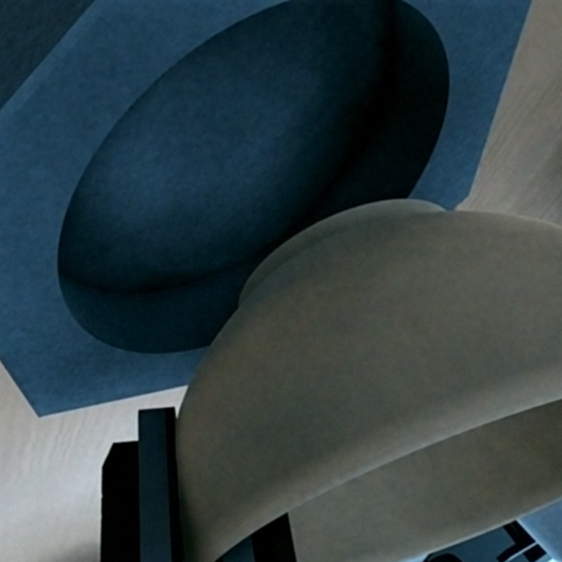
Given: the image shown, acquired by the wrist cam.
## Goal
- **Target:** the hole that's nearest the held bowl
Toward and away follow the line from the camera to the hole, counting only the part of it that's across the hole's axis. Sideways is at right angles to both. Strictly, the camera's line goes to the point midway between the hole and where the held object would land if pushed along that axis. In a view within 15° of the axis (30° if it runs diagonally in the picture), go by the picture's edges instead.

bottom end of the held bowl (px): (346, 277)
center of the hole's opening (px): (264, 206)
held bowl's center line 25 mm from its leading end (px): (391, 378)
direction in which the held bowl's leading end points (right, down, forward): [-0.31, -0.88, 0.37]
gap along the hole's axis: 9.0 mm
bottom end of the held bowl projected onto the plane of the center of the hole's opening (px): (323, 247)
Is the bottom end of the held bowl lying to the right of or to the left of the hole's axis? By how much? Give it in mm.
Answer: 4.3 mm right
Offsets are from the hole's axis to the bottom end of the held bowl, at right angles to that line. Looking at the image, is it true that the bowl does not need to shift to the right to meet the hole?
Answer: Yes
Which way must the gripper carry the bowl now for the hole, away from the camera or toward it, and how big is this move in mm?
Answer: Toward the camera, 26.3 mm.
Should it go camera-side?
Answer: Yes.
